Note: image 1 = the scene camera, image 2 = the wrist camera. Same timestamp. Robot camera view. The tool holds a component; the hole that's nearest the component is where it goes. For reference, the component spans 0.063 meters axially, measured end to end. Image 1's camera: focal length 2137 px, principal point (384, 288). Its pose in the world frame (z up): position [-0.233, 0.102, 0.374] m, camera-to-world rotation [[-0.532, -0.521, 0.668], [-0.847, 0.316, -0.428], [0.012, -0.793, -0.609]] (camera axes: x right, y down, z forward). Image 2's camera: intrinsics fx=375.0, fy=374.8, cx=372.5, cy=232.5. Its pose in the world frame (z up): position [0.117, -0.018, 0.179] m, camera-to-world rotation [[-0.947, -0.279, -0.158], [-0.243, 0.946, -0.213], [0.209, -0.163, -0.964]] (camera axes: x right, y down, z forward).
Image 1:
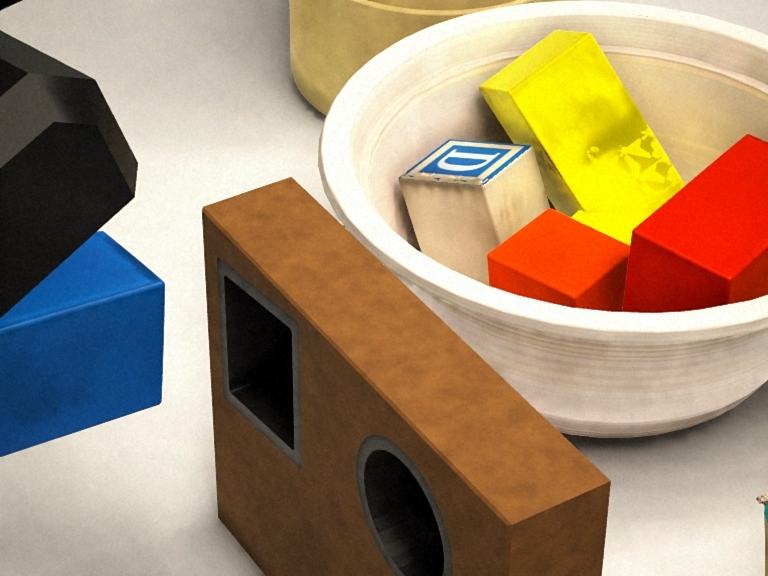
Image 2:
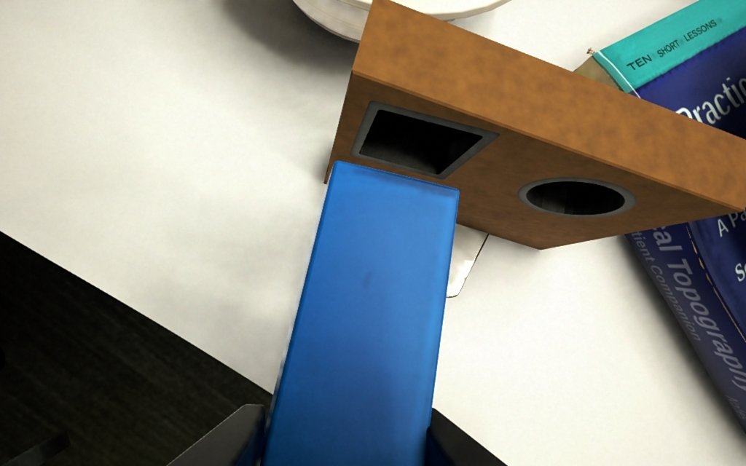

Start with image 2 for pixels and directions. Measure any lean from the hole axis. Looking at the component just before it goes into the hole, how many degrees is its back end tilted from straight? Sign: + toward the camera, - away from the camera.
+4°

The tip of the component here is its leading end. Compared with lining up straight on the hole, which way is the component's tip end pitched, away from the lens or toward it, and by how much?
Away from the lens, 4°

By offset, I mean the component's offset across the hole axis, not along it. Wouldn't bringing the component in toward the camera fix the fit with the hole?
No

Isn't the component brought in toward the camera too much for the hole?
Yes
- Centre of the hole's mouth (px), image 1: (259, 362)
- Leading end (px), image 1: (135, 315)
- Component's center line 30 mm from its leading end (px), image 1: (8, 354)
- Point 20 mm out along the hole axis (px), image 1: (179, 392)
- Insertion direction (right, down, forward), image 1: [0.85, -0.32, 0.43]
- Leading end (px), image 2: (380, 195)
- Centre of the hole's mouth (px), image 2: (412, 146)
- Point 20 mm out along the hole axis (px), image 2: (398, 203)
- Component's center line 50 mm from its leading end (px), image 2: (338, 397)
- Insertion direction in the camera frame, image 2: [0.24, -0.95, 0.21]
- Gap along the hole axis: 25.3 mm
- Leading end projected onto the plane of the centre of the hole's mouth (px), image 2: (401, 111)
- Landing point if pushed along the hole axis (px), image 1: (237, 279)

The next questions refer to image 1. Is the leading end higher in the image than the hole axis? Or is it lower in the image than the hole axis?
Higher

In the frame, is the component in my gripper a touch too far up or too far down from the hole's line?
up

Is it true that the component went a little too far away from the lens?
No

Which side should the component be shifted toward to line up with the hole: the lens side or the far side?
the far side
